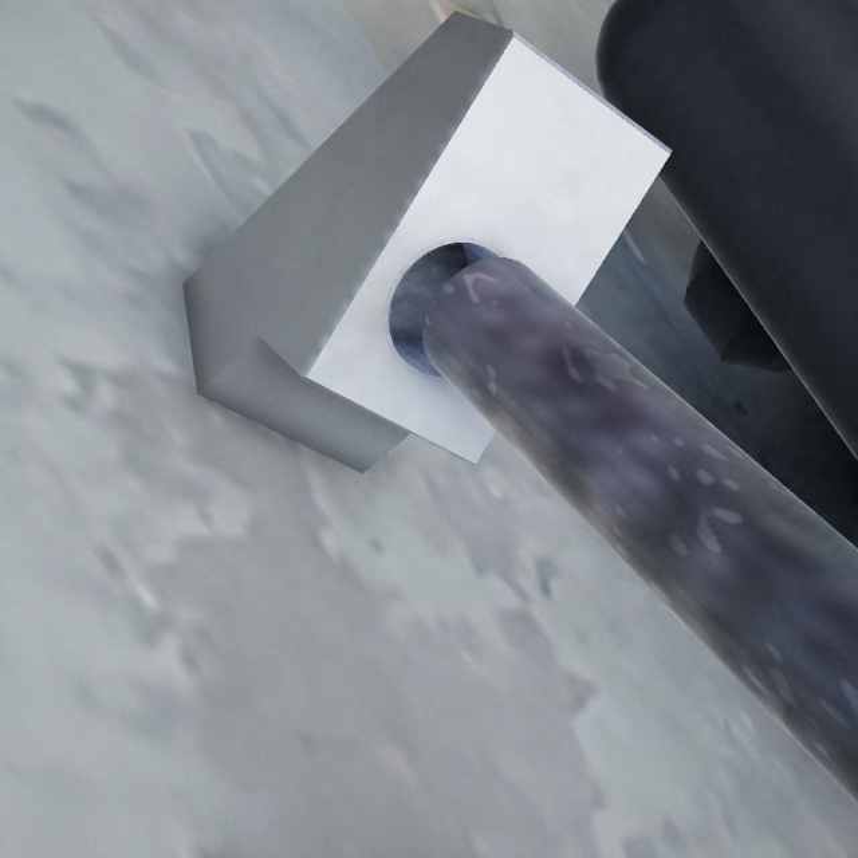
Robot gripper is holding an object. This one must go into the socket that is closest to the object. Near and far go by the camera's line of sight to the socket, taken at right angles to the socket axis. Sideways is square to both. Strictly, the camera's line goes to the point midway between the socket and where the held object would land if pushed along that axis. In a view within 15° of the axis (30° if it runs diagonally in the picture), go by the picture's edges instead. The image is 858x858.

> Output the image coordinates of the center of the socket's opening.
[453, 310]

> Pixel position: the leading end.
[481, 317]

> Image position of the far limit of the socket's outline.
[500, 343]

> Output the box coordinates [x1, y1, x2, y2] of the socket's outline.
[388, 242, 514, 376]

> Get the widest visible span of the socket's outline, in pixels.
141 px

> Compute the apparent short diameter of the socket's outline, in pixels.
118 px

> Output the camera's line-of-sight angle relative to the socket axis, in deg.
33°

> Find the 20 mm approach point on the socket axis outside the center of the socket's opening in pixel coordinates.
[503, 346]

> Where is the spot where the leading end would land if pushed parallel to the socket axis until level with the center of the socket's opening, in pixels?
[475, 313]

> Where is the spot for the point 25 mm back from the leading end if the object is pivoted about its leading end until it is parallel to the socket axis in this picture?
[548, 364]

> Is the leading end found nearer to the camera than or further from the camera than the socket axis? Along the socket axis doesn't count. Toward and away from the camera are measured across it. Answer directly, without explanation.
Further

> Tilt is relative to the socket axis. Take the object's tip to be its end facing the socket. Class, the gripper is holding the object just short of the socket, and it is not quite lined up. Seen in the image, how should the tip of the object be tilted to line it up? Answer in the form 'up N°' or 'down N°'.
down 6°

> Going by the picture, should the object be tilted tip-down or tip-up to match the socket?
tip-down

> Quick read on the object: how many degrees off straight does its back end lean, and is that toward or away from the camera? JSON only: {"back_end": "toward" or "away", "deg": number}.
{"back_end": "away", "deg": 8}

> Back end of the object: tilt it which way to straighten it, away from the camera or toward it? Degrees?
Toward the camera, 8°
